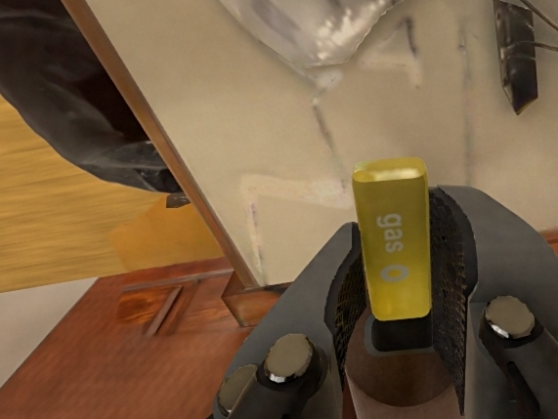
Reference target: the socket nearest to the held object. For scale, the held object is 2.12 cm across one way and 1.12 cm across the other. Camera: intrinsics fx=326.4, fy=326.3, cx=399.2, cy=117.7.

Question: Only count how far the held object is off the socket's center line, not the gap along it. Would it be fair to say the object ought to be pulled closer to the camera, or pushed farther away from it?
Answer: pulled
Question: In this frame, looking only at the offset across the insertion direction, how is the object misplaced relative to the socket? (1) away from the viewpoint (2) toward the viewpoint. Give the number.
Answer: 1
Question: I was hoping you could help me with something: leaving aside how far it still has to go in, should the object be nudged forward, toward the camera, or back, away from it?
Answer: forward
